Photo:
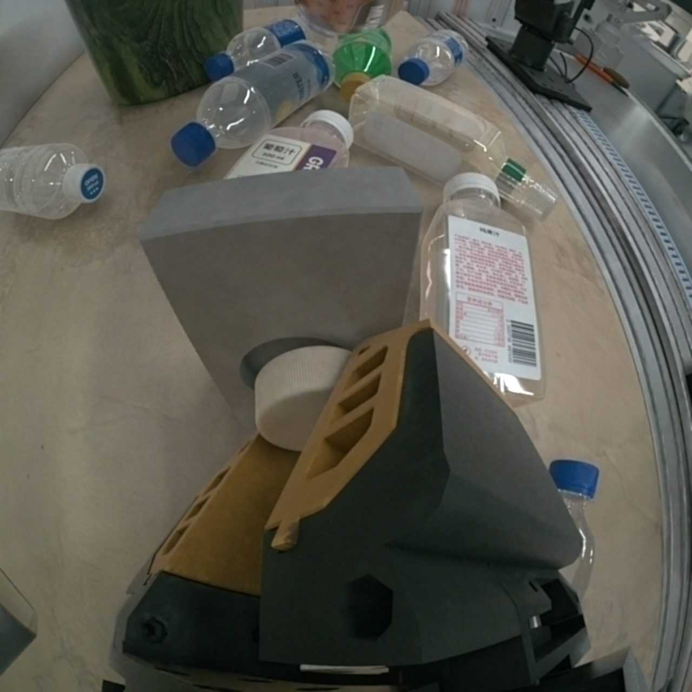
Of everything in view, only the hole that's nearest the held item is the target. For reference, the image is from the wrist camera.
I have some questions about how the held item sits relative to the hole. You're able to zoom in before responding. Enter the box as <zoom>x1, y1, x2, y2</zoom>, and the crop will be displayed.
<zoom>190, 290, 420, 520</zoom>
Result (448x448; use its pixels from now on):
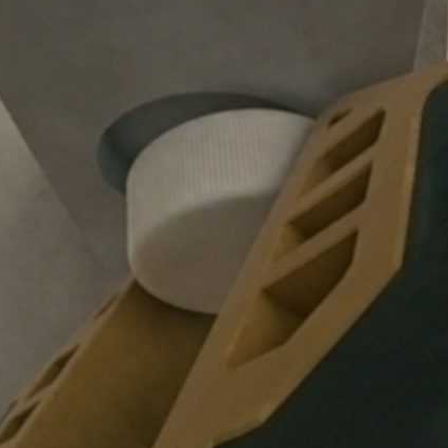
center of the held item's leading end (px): (243, 188)
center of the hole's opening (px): (211, 163)
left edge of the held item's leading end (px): (128, 195)
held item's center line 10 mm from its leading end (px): (249, 242)
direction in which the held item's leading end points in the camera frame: [-0.15, -0.73, 0.67]
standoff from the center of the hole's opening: 0.44 cm
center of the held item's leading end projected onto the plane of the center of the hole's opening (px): (242, 164)
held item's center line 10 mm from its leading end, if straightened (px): (246, 246)

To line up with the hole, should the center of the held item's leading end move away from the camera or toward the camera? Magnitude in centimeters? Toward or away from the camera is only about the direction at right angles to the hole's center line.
toward, 0.04 cm

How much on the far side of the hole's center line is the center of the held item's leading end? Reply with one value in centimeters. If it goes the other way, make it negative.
0.04

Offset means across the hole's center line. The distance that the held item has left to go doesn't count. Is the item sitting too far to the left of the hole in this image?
No

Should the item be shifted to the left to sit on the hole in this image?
Yes

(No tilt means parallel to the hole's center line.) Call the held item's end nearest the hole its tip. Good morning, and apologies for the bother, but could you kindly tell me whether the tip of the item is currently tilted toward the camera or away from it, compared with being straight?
Away

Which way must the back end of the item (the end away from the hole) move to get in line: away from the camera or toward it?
Away from the camera

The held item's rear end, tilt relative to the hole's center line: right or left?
right

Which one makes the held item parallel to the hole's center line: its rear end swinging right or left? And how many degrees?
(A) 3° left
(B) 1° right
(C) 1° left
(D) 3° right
A
